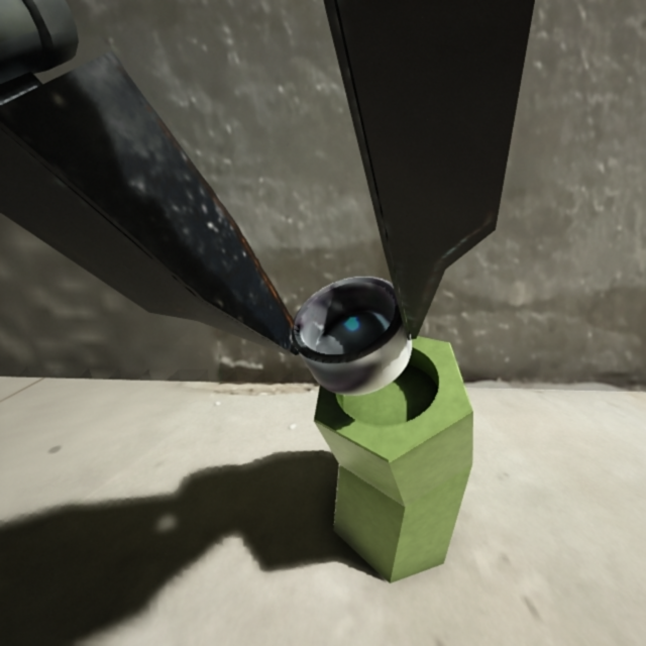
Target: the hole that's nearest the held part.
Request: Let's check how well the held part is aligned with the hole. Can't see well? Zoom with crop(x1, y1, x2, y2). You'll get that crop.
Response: crop(240, 230, 470, 460)
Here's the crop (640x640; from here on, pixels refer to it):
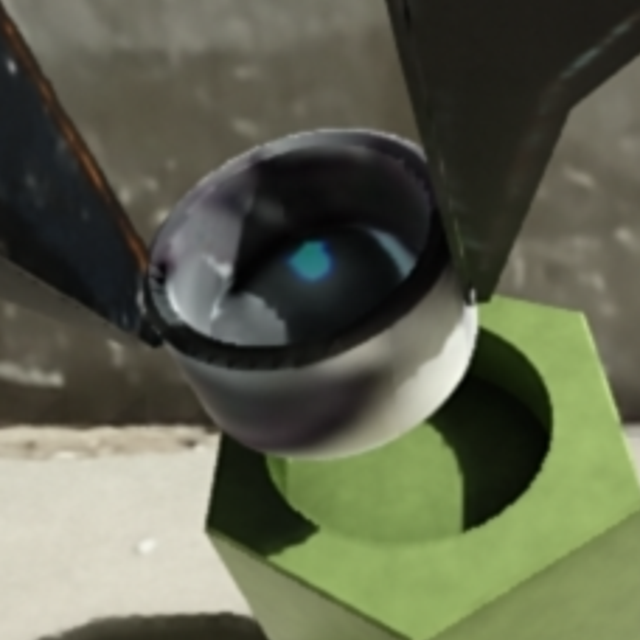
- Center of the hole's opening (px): [399, 414]
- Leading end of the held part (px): [329, 335]
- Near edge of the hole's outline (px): [443, 540]
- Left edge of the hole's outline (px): [264, 452]
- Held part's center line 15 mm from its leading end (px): [287, 236]
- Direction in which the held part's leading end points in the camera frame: [0.34, 0.67, 0.66]
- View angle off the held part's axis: 40 degrees
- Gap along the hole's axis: 10.8 mm
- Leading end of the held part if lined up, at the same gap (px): [379, 345]
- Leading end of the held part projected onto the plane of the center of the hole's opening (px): [352, 402]

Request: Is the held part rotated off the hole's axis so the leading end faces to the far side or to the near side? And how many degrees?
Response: Far side, 7 degrees

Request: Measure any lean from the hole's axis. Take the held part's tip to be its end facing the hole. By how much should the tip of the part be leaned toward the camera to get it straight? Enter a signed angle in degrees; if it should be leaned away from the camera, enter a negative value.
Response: 7°

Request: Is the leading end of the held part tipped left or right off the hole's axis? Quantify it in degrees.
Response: Right, 2 degrees

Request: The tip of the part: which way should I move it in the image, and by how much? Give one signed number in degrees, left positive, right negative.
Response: 2°

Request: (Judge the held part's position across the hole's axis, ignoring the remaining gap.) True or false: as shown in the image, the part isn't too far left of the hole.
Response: False

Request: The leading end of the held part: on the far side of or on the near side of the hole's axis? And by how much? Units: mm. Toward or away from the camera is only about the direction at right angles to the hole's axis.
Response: Far side, 3.5 mm
